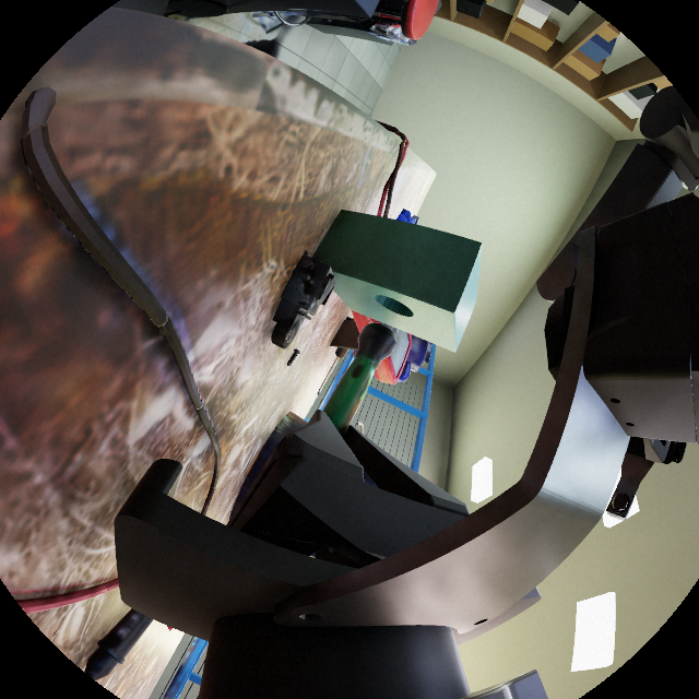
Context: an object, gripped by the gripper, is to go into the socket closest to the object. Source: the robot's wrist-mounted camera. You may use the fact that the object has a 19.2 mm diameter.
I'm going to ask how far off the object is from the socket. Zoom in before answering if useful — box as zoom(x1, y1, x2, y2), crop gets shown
zoom(300, 290, 490, 480)
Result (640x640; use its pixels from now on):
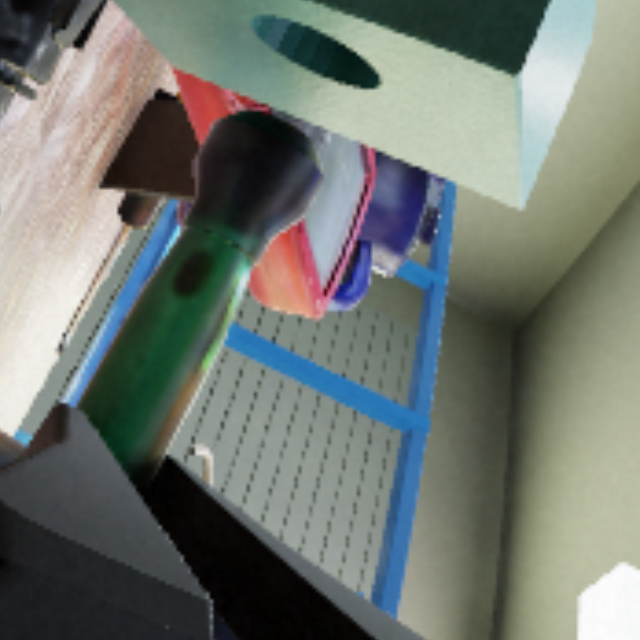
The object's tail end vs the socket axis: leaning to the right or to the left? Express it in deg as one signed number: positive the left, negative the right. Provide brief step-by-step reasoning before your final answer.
Leading end at (278, 132)
50 mm back along its center line: (123, 424)
If it were straight, that would be at (132, 425)
The difference has a component of 7.7 px to the left
At about 6.68 px/mm, that's 7.7 / 6.68 = 1.2 mm
Its tail end leans asin(1.2 / 50) = 1° that way, so its leading end points to the right
Answer: 1
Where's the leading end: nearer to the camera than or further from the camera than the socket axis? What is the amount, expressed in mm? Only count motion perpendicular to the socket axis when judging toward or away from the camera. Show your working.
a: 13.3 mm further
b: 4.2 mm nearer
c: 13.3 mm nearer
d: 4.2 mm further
Leading end at (278, 132), socket at (315, 53)
Gap along the axis ≈ 10.1 mm
Pushed straight in, it lands at (306, 74)
Its miss has a component of 23.2 px further from the camera
Scale that way ≈ 1.74 px/mm
Offset = 23.2 / 1.74 = 13.3 mm
Answer: a
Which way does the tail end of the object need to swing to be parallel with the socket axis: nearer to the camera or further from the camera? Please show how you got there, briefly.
If it were straight, the object would be seen about 79° from end-on
It's seen about 74° from end-on
Its tail end leans 79 - 74 = 5° nearer to the camera, so its leading end points further from the camera
Answer: further
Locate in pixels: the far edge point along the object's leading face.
(272, 144)
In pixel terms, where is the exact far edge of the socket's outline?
(307, 70)
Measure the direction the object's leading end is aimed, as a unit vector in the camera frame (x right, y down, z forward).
[0.47, -0.87, 0.17]
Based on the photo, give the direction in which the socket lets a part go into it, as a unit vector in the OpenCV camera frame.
[0.45, -0.89, 0.07]
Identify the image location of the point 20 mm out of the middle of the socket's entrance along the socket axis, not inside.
(254, 178)
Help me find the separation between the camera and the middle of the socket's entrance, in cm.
13.9 cm
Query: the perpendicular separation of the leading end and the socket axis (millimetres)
13.3 mm
